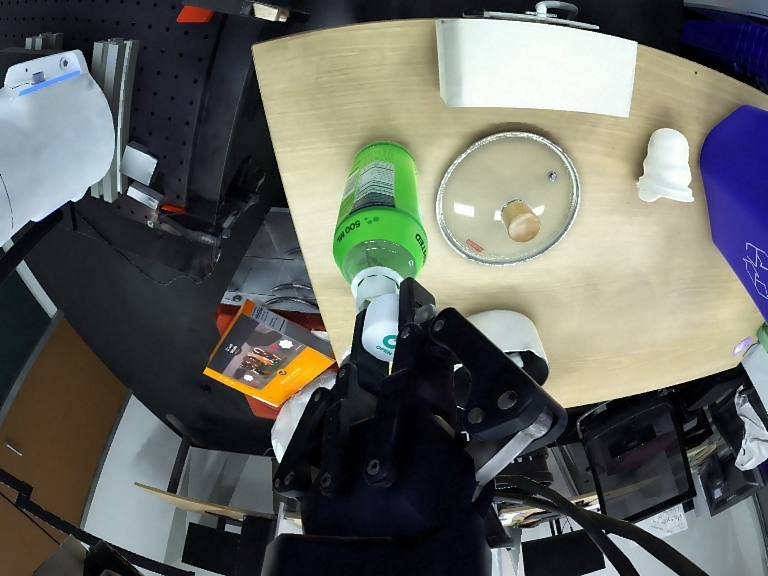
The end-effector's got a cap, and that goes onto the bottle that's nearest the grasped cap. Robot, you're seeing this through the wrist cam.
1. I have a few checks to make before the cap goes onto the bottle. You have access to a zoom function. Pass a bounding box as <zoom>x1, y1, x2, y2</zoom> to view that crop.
<zoom>330, 240, 480, 390</zoom>
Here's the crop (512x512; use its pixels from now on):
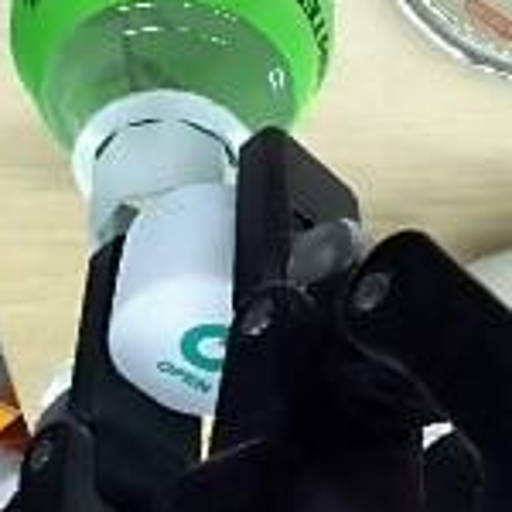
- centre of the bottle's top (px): [162, 242]
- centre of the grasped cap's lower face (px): [218, 256]
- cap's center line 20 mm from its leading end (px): [208, 349]
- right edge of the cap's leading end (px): [313, 263]
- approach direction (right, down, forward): [0.02, -0.67, 0.74]
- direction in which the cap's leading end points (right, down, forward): [0.09, -0.61, 0.79]
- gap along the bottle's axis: 7.3 mm
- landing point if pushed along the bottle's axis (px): [218, 223]
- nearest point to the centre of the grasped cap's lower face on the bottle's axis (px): [160, 275]
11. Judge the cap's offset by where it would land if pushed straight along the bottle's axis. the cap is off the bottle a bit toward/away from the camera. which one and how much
toward, 4.5 mm
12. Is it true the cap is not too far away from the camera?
Yes
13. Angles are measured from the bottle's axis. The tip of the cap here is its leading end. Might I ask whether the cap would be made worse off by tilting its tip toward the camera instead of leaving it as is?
No
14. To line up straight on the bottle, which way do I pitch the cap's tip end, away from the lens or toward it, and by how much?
Toward the lens, 5°
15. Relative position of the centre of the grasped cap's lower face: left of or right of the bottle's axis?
right
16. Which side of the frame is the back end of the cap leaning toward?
Left
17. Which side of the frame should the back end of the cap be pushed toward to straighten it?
Right
